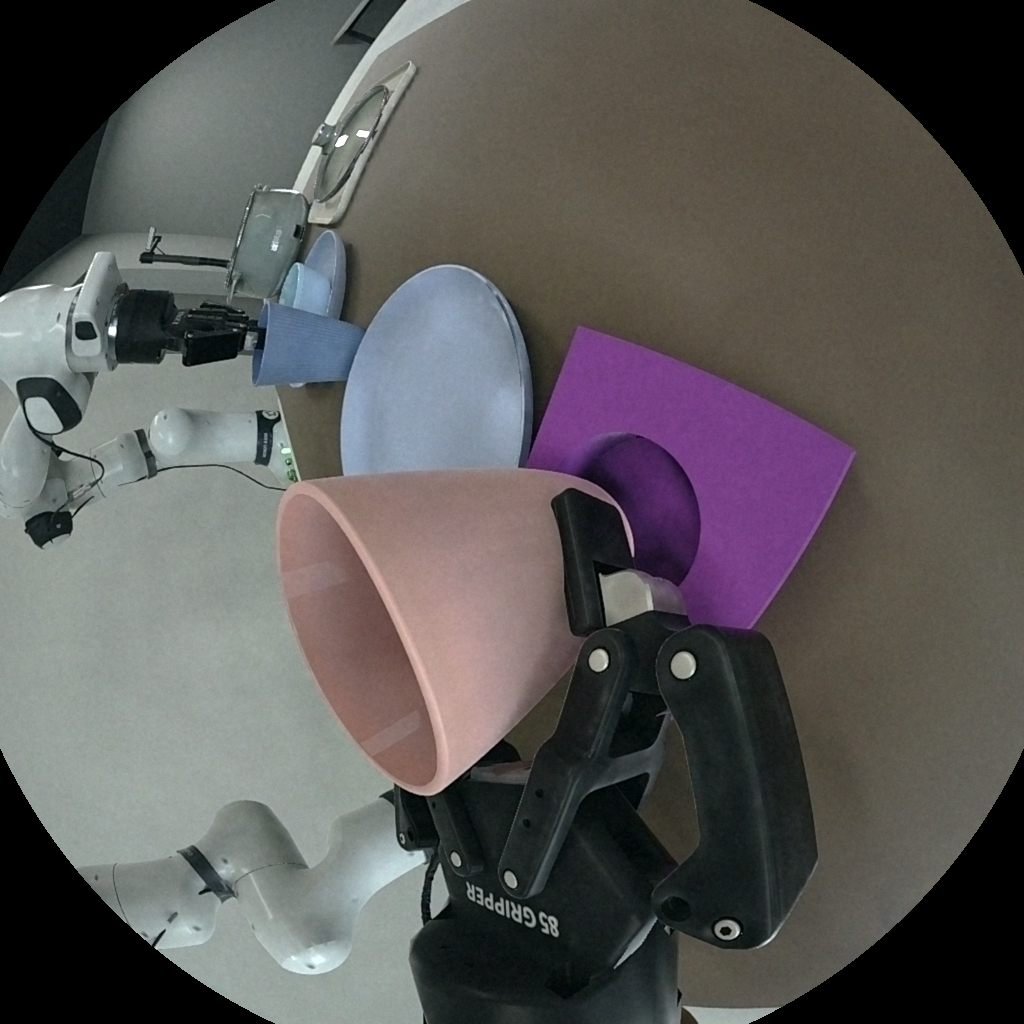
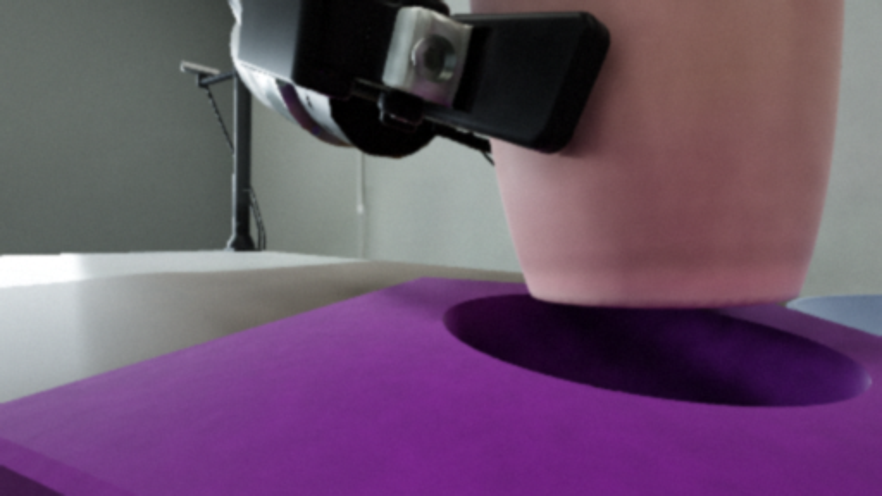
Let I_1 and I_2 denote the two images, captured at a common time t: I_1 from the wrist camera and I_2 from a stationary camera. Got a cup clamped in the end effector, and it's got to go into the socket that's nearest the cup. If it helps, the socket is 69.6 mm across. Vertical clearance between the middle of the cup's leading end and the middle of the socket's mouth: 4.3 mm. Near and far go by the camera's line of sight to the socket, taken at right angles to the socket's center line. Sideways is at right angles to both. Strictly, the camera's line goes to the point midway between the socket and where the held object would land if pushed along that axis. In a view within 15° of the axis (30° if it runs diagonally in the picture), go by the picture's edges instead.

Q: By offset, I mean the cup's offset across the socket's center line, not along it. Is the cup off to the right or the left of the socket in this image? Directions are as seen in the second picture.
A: The right

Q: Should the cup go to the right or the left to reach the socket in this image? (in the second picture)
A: The left

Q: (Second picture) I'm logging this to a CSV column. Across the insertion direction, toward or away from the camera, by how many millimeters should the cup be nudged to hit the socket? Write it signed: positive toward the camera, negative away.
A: 16.7

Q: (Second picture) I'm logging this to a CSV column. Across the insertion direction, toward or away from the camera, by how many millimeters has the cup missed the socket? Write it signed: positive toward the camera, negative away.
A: -16.7

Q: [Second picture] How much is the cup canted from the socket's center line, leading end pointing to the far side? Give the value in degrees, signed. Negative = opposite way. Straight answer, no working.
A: -2.9

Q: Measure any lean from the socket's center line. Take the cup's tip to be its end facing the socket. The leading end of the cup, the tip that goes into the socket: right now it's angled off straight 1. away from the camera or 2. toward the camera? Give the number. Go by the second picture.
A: 2

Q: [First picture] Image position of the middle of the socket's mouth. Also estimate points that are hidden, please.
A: [614, 523]

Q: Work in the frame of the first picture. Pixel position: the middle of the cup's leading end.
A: [573, 542]

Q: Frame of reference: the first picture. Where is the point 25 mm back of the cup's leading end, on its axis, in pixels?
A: [536, 560]

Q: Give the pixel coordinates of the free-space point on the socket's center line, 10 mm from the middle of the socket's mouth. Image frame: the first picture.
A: [600, 526]

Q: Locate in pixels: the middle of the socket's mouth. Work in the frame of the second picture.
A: [605, 322]

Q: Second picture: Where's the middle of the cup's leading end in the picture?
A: [642, 294]

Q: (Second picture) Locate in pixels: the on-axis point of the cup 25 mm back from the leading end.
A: [634, 194]

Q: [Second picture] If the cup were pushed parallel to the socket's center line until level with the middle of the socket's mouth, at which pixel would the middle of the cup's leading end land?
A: [641, 312]

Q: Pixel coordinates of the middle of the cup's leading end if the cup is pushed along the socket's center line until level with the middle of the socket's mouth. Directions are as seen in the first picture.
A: [579, 541]

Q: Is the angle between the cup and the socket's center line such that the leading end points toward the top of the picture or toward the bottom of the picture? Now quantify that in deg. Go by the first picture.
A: 6.7° up

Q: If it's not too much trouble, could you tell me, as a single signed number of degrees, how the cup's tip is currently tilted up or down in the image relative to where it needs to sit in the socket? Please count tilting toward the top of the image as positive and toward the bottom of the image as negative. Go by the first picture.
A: +6.7°

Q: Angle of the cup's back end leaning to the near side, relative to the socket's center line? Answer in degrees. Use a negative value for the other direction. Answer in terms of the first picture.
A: 1.2

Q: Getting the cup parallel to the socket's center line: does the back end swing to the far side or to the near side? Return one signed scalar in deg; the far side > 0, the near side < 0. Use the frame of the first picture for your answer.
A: 1.2
